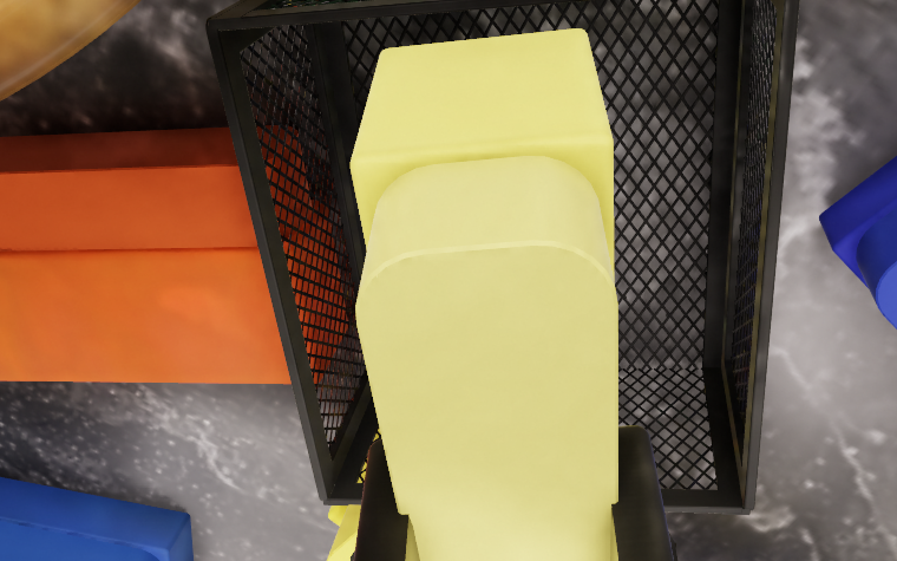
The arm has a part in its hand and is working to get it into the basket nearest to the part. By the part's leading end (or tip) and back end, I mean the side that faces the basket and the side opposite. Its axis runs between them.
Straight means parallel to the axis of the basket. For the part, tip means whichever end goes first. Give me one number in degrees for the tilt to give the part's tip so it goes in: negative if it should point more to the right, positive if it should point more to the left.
-8°
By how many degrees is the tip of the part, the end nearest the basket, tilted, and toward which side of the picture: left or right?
8° to the left
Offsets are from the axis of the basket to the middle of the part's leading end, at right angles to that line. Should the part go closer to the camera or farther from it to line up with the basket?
Farther
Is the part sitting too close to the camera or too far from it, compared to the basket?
Too close
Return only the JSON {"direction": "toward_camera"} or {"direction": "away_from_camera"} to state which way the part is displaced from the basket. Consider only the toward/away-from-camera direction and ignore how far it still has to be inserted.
{"direction": "toward_camera"}
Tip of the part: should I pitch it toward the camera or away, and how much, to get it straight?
Away, 5°
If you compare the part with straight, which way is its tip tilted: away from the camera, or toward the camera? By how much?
Toward the camera, 5 degrees
